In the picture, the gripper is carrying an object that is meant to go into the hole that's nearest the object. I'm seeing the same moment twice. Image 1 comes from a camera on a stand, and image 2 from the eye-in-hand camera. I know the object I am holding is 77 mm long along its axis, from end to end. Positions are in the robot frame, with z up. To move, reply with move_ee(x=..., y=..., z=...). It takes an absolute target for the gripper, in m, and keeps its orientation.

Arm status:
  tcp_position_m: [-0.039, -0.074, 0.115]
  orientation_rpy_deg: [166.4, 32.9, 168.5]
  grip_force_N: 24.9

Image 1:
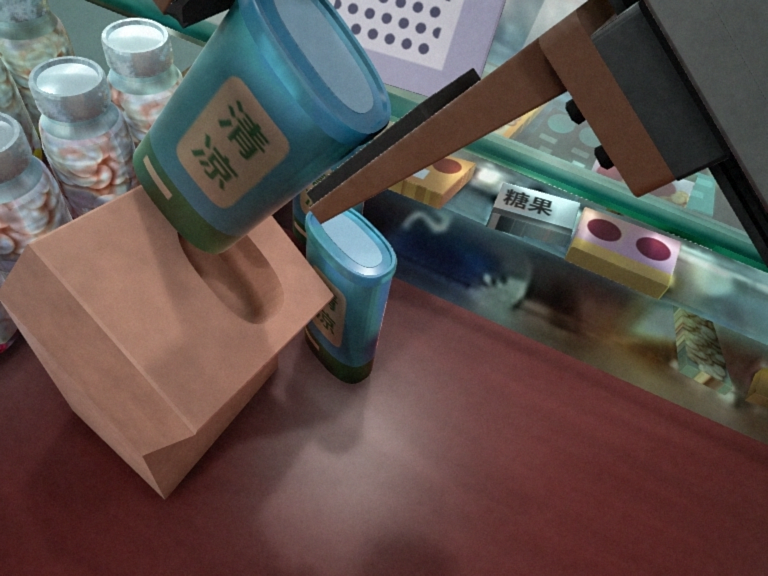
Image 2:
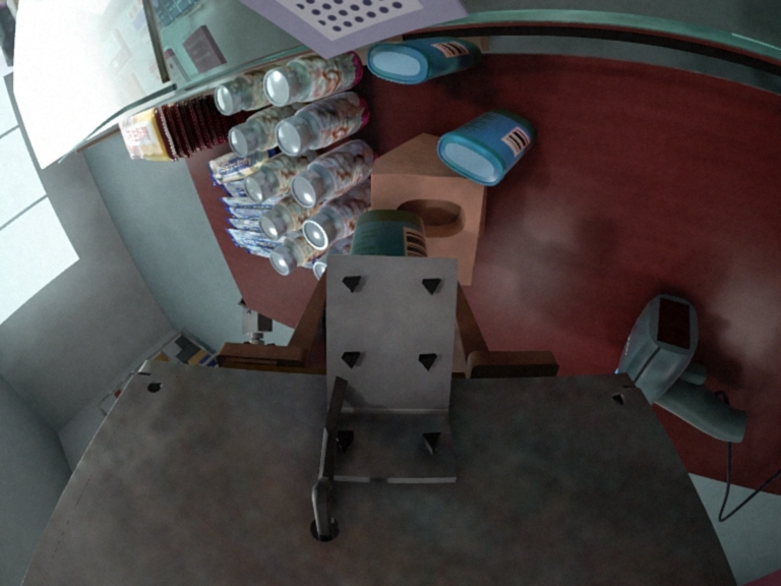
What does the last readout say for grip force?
24.9 N

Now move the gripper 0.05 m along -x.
move_ee(x=-0.089, y=-0.074, z=0.115)
